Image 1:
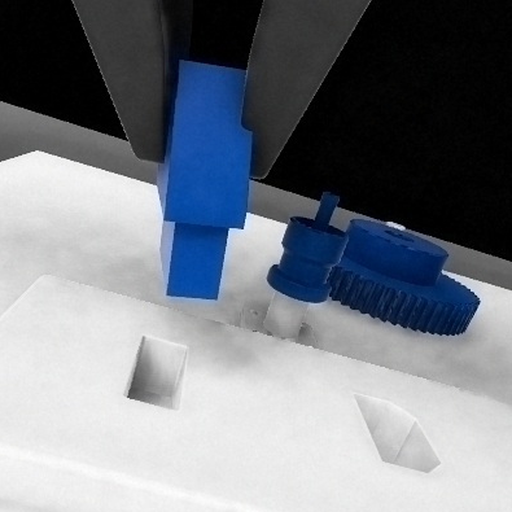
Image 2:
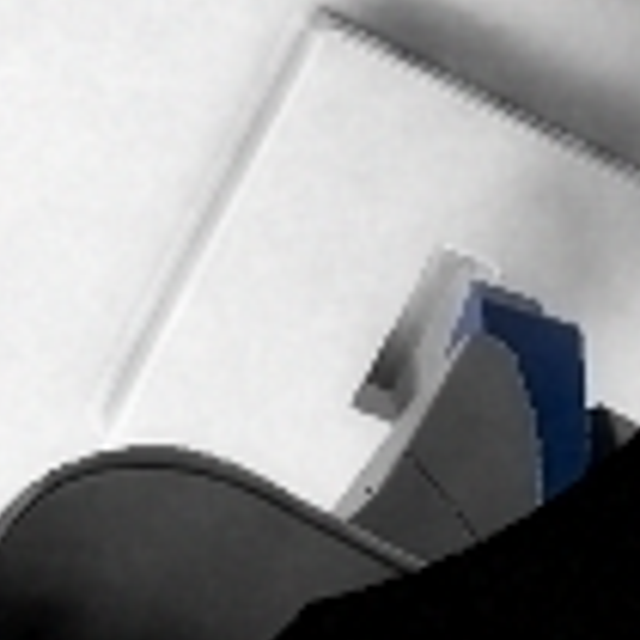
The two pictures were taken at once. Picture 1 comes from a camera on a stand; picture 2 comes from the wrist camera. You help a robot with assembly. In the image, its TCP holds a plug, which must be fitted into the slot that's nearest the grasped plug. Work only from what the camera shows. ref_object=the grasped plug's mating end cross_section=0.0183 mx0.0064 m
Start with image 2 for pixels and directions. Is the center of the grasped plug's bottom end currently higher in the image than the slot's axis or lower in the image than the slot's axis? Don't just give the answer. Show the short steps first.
Leading end at x=472, y=377, slot at x=425, y=339
Gap along the axis ≈ 14.5 mm
Pushed straight in, it lands at x=434, y=321
Its miss has a component of 17.4 px toward the top of the picture
Scale that way ≈ 9.01 px/mm
Offset = 17.4 / 9.01 = 1.9 mm
Answer: Higher
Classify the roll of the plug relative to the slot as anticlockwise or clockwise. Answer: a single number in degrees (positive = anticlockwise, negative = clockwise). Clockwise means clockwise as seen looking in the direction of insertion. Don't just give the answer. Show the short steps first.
Across its leading end, its midline runs from x=440, y=367 to x=504, y=386
Matched to the slot, that would run from x=442, y=363 to x=501, y=391
So it's rolled about 9° anticlockwise
Answer: 9
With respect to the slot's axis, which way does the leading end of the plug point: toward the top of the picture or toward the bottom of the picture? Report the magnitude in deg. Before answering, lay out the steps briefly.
Leading end at x=472, y=377
10 mm back along its center line: x=487, y=418
If it were straight, that would be at x=502, y=421
The difference has a component of 4.4 px toward the top of the picture
At about 10.14 px/mm, that's 4.4 / 10.14 = 0.4 mm
Its rear end leans asin(0.4 / 10) = 2° that way, so its leading end points toward the bottom of the picture
Answer: Down, 2 degrees
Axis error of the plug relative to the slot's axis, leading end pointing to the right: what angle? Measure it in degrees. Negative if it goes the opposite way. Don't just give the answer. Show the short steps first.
Leading end at x=472, y=377
10 mm back along its center line: x=487, y=418
If it were straight, that would be at x=502, y=421
The difference has a component of 14.6 px to the left
At about 11.02 px/mm, that's 14.6 / 11.02 = 1.3 mm
Its rear end leans asin(1.3 / 10) = 7° that way, so its leading end points to the right
Answer: 7
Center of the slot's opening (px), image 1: x=159, y=368
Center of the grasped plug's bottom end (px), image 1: x=185, y=272
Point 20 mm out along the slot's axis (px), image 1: x=196, y=238
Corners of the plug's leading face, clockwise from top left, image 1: x=159, y=249, x=201, y=253, x=217, y=300, x=166, y=295
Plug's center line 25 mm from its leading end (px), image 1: x=211, y=75
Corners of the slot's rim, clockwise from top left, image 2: x=440, y=243, x=502, y=272, x=412, y=432, x=349, y=406
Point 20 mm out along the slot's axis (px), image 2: x=478, y=421
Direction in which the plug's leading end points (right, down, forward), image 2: [-0.14, -0.12, 0.98]
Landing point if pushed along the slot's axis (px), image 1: x=160, y=361
